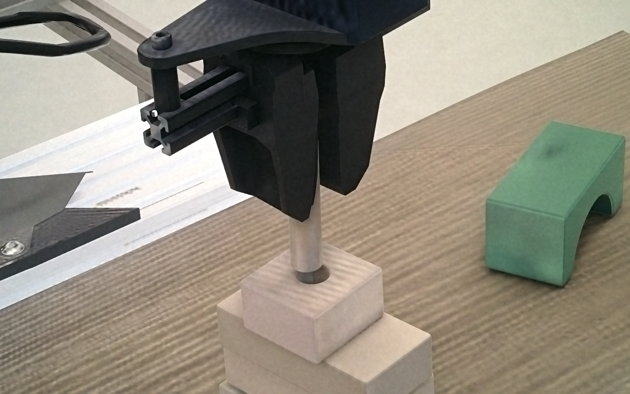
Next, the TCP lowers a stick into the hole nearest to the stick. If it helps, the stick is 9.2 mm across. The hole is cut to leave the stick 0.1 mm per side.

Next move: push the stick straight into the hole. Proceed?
Not yet. Move the stick 2 mm right. Then push it straight in.
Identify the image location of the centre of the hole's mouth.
(312, 273)
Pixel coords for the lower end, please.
(306, 263)
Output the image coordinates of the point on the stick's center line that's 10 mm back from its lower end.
(305, 234)
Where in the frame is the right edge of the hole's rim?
(329, 272)
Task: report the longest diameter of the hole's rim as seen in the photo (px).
34 px
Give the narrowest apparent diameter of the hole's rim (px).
19 px
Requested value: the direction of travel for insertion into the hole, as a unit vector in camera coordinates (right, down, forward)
[0.05, 0.84, 0.54]
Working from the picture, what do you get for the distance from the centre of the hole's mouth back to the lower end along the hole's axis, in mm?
3 mm
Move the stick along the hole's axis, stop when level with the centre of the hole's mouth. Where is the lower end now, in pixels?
(307, 273)
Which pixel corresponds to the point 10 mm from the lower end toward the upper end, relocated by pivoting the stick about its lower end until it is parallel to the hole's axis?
(304, 234)
